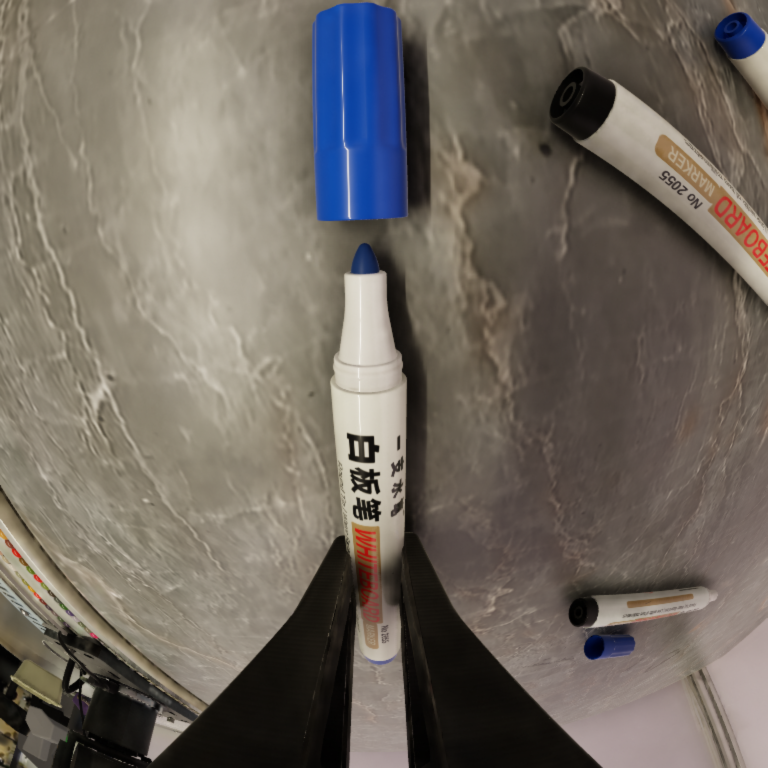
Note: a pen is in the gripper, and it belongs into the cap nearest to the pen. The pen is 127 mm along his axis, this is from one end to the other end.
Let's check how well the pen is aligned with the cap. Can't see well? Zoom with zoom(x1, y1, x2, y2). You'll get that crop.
zoom(250, 170, 480, 400)
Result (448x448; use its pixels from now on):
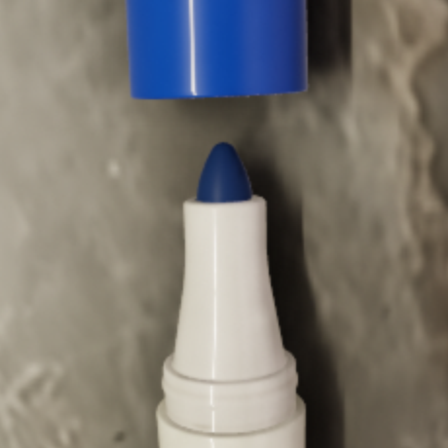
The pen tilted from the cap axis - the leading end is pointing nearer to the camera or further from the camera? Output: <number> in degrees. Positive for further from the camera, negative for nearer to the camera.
4
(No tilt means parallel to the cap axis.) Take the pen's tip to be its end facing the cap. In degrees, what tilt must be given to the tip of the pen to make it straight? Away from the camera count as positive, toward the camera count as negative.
-4°
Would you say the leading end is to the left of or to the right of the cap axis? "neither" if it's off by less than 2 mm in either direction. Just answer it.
neither
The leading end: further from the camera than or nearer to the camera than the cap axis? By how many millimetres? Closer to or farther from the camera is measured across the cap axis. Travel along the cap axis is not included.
Can't tell exactly from this view: probably between 4.0 mm nearer and 11.0 mm further. A closer look or another angle would help.
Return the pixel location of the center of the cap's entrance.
x=219, y=92
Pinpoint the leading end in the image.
x=223, y=142
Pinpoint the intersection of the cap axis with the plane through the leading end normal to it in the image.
x=221, y=144
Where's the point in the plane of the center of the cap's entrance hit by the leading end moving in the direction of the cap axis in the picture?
x=221, y=91
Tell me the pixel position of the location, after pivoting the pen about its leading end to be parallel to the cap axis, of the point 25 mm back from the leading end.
x=234, y=410
